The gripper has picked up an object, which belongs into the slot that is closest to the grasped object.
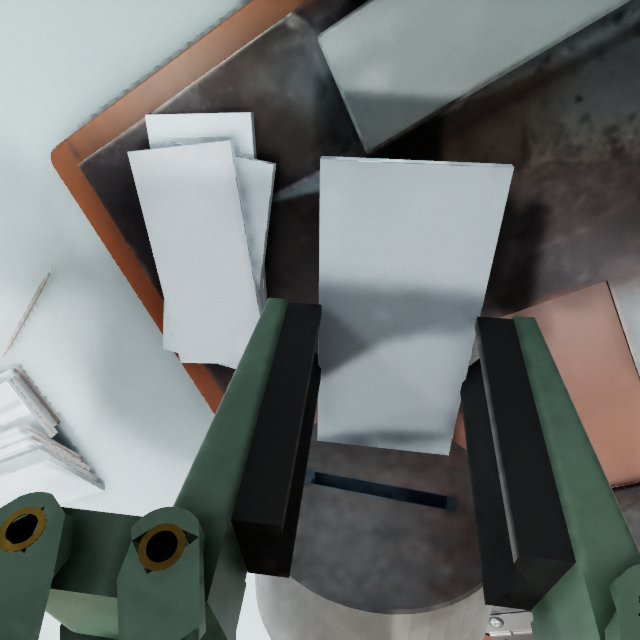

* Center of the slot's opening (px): [377, 489]
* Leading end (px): [382, 445]
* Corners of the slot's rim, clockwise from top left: [314, 471], [446, 496], [446, 509], [310, 483]
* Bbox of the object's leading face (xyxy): [317, 434, 448, 455]
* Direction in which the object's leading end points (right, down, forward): [-0.01, 0.84, 0.54]
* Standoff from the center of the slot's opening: 13.7 mm
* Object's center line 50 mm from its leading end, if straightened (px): [399, 268]

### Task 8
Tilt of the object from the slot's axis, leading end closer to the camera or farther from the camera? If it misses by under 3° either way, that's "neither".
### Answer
Farther

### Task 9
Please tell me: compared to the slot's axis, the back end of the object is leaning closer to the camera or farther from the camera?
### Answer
Closer

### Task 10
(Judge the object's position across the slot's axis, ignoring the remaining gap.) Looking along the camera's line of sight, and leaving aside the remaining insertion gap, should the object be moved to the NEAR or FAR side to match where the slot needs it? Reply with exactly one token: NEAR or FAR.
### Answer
NEAR

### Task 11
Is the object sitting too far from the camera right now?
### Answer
Yes

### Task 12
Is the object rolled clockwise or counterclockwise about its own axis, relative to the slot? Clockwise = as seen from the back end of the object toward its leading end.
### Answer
Counterclockwise

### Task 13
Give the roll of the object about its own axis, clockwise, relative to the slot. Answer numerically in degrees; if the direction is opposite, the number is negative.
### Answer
-6

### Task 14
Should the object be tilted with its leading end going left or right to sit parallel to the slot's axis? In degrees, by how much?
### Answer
Right, 1°

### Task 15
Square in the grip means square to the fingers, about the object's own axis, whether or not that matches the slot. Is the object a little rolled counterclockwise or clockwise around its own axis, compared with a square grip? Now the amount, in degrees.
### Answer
Clockwise, 1°
